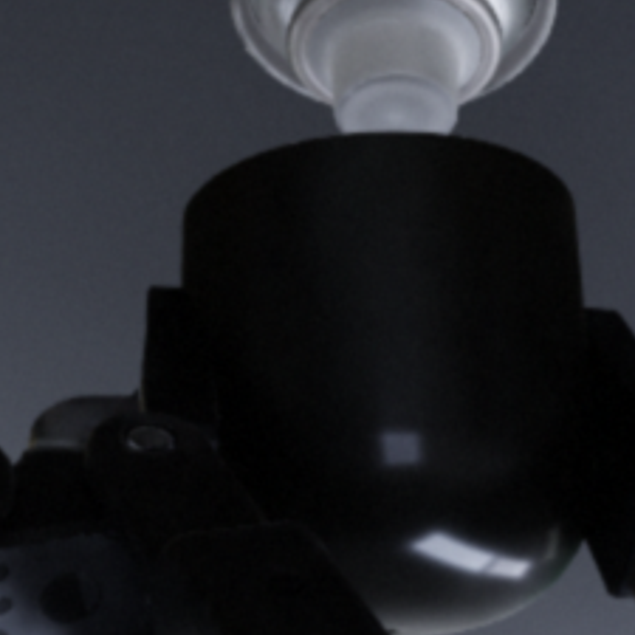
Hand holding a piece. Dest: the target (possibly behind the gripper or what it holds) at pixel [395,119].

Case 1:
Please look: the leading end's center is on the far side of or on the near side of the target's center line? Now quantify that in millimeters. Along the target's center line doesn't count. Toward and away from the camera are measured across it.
near side, 1 mm
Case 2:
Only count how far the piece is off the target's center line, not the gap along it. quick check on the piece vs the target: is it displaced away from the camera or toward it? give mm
toward the camera, 1 mm
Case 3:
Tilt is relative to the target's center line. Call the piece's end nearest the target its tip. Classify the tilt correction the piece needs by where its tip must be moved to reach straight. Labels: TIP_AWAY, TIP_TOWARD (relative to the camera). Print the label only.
TIP_AWAY
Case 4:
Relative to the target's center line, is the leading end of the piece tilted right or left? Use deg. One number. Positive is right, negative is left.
-2
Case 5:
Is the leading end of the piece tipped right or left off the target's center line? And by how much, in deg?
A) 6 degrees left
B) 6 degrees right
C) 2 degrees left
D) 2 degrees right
C
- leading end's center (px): (379, 226)
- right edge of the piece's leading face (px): (573, 220)
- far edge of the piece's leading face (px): (378, 300)
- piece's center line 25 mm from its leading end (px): (384, 408)
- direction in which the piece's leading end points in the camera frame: [0.04, -0.92, 0.40]
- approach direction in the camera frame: [0.11, -0.83, 0.55]
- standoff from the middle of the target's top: 20 mm
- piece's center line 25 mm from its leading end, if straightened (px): (376, 393)
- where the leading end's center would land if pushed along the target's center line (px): (379, 112)
